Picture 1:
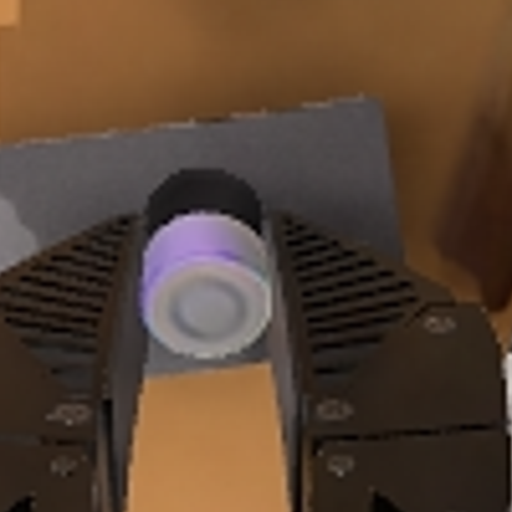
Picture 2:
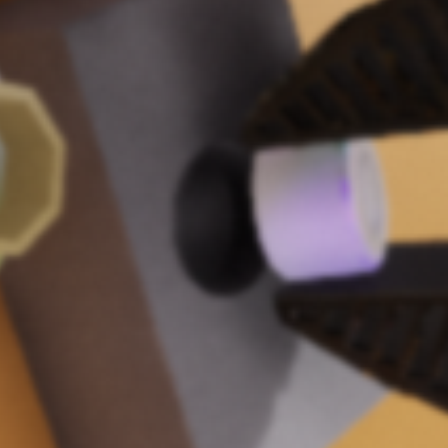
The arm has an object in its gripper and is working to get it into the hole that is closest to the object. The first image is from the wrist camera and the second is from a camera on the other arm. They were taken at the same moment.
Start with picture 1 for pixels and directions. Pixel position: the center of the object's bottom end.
(205, 263)

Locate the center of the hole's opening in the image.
(203, 229)

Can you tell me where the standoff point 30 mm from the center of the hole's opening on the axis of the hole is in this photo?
(201, 250)

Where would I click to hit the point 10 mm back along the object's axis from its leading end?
(206, 292)

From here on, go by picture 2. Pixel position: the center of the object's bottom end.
(275, 207)

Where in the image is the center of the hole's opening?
(226, 219)

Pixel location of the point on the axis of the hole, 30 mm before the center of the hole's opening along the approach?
(385, 221)

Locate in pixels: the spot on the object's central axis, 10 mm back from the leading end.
(337, 199)

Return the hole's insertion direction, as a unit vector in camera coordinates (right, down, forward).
[-0.83, -0.03, 0.56]

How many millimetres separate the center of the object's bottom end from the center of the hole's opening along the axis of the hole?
5.0 mm

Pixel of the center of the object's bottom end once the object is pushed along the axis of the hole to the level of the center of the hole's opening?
(250, 207)

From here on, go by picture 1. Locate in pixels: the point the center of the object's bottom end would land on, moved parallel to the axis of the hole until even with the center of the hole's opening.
(205, 259)

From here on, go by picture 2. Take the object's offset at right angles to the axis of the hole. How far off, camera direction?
5.6 mm too far from the camera.

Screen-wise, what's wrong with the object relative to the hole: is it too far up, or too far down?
It's too far up on the screen.

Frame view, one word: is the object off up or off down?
up

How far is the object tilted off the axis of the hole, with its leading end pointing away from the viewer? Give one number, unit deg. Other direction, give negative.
-22

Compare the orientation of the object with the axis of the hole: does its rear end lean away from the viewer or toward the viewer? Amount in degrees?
22 degrees away

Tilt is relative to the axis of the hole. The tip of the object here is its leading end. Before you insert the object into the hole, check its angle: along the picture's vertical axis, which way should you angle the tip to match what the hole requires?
Up
